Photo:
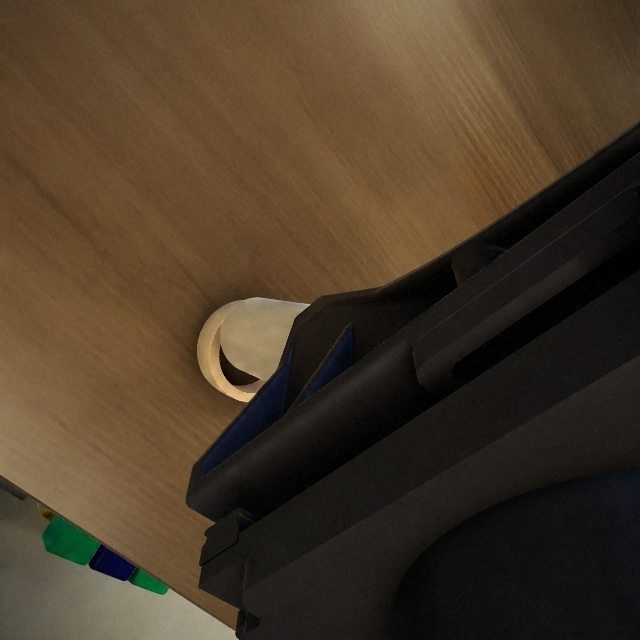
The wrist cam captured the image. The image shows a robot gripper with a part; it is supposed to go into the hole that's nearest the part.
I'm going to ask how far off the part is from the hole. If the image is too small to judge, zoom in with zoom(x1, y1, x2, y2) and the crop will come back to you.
zoom(130, 180, 370, 420)
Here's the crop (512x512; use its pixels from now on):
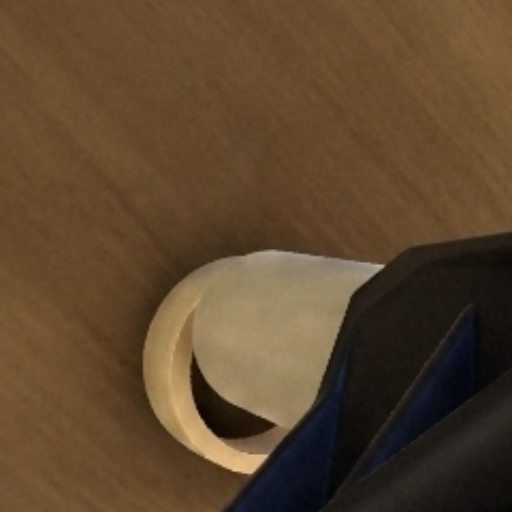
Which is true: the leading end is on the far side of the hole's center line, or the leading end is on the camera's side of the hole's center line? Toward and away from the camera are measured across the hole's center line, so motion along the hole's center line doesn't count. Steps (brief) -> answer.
Leading end at (268, 331), hole at (272, 369)
Gap along the axis ≈ 6.6 mm
Pushed straight in, it lands at (253, 326)
Its miss has a component of 32.7 px towards the camera
Scale that way ≈ 4.82 px/mm
Offset = 32.7 / 4.82 = 6.8 mm
Answer: camera's side
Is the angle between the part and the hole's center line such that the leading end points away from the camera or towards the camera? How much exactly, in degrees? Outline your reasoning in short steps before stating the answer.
If it were straight, the part would be seen about 26° from end-on
It's seen about 22° from end-on
Its rear end leans 26 - 22 = 4° towards the camera, so its leading end points away from the camera
Answer: 4 deg away
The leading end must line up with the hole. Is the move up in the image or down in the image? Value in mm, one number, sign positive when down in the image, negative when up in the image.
+6.4
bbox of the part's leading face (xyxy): [191, 250, 342, 410]
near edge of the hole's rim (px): (196, 343)
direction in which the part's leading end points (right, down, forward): [-0.44, -0.09, 0.89]
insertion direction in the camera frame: [-0.51, -0.12, 0.85]
